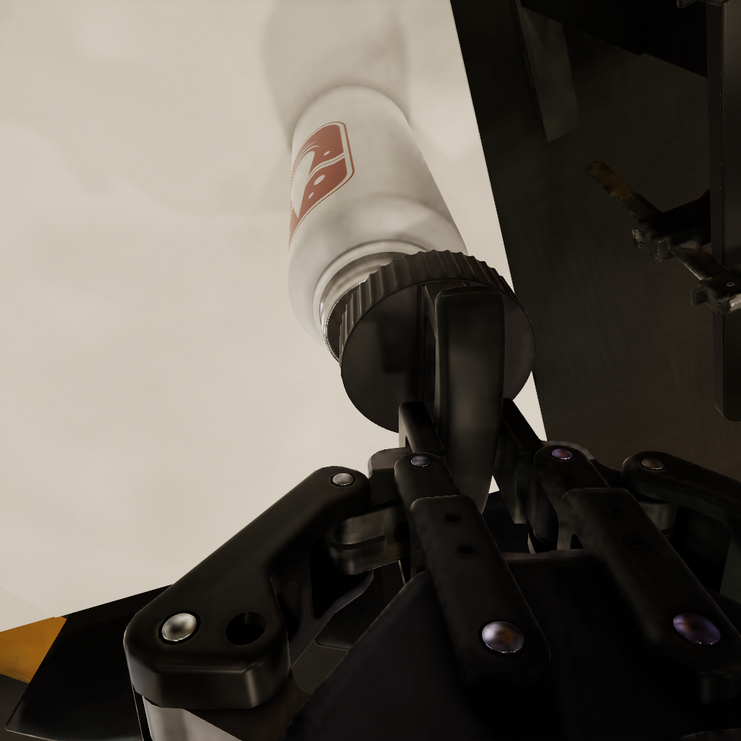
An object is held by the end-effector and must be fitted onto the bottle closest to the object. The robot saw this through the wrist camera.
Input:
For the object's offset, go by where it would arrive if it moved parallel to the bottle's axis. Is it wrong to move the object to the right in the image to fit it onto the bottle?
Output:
Yes

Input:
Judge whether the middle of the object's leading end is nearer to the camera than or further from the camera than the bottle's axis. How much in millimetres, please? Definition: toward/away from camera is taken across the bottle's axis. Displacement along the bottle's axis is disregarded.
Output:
nearer, 15.9 mm

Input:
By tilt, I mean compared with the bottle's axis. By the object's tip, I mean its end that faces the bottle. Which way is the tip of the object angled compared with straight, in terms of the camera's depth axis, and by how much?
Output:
Away from the camera, 4°

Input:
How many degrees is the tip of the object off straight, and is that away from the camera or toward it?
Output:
4°, away from the camera

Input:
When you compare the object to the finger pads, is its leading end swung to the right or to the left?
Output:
left
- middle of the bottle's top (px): (389, 330)
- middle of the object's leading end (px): (428, 331)
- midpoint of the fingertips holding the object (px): (454, 428)
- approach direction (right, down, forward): [-0.09, -0.65, 0.75]
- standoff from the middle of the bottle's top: 27.6 mm
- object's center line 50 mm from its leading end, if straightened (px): (456, 427)
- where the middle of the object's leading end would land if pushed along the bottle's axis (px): (417, 292)
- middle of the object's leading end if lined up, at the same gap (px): (397, 371)
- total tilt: 4 deg
